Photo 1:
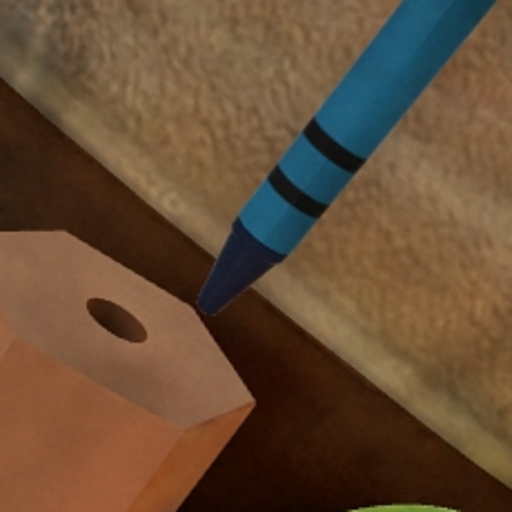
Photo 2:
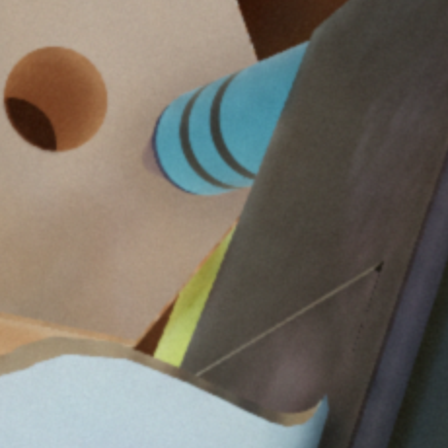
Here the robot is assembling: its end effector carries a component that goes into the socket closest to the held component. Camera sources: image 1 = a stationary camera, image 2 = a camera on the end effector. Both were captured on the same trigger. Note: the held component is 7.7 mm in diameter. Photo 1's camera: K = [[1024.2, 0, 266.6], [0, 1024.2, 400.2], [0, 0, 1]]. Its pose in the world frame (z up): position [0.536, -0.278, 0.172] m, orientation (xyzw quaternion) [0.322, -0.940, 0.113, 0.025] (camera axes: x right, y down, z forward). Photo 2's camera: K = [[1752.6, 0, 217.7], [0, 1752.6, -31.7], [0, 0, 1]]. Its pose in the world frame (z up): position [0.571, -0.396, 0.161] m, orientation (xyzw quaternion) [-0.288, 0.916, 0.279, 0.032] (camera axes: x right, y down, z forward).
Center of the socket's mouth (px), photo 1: (117, 320)
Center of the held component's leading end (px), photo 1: (203, 310)
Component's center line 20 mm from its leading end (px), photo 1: (305, 182)
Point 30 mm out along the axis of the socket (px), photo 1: (248, 120)
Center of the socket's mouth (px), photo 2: (56, 98)
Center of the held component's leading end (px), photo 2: (156, 158)
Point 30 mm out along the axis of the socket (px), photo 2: (148, 6)
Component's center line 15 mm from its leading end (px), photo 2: (217, 138)
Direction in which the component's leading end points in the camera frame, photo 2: [-0.32, 0.20, 0.93]
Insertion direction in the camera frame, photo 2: [-0.29, 0.28, 0.92]
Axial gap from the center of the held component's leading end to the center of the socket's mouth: 9 mm
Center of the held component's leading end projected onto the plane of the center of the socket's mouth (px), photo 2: (128, 177)
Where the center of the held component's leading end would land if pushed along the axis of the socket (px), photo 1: (164, 366)
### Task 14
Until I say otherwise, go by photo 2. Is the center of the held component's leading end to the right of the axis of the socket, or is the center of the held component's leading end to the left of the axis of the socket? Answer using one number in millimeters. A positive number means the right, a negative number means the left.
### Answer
6
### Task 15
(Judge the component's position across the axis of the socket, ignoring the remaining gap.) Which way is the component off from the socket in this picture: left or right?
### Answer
right
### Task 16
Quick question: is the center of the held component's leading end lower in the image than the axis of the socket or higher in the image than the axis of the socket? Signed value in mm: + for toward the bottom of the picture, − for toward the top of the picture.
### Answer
6
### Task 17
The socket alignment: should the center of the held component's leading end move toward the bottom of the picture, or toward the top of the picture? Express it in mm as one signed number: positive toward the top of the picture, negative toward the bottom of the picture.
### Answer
6
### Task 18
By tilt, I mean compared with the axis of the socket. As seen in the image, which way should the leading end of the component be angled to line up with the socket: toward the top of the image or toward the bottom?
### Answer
bottom
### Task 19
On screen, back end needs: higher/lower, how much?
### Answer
Higher, 5°
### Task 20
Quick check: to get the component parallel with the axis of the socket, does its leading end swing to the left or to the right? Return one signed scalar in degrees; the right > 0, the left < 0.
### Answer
2
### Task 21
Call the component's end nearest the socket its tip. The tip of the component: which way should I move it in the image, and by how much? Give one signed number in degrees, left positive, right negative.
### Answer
-2°
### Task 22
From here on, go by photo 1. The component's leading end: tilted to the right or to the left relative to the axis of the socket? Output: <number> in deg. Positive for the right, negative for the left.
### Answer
-3
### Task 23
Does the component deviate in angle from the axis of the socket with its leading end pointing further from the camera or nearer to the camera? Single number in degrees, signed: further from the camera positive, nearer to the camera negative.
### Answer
4
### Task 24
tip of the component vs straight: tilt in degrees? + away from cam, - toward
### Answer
+4°
